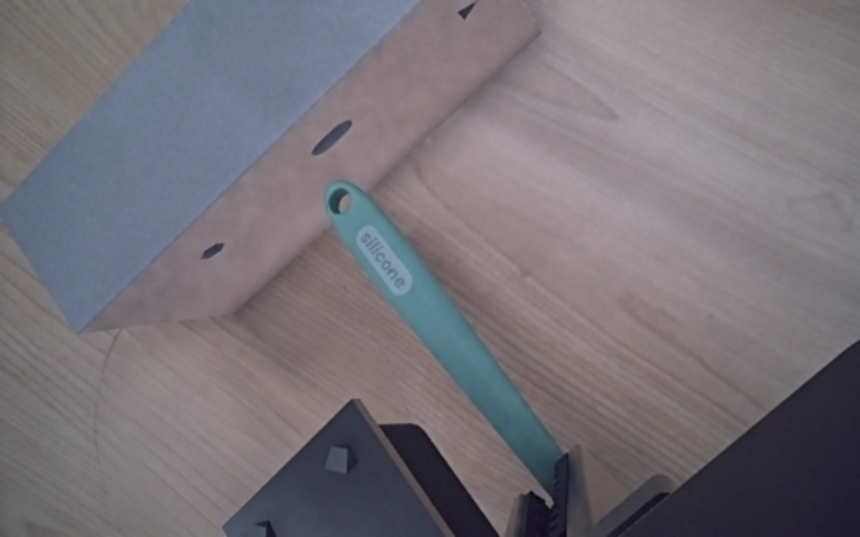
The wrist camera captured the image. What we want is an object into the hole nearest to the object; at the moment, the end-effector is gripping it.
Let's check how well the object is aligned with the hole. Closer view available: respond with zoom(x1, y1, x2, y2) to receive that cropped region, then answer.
zoom(230, 80, 500, 350)
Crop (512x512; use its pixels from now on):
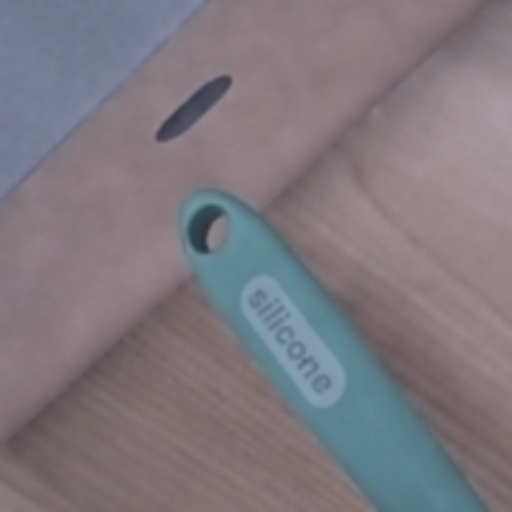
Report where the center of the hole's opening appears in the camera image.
(194, 109)
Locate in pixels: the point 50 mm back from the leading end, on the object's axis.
(373, 432)
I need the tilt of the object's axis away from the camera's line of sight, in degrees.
55°
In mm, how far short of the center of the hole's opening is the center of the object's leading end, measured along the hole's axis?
13.6 mm
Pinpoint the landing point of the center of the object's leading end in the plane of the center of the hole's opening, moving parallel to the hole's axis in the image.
(141, 133)
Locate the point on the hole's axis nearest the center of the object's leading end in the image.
(243, 173)
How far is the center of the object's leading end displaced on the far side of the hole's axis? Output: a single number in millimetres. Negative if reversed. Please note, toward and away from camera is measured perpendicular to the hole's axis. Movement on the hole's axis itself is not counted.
-5.1
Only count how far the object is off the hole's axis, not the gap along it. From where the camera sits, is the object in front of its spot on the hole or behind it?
in front
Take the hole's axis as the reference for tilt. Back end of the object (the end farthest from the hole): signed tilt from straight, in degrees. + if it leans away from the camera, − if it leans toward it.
-15°
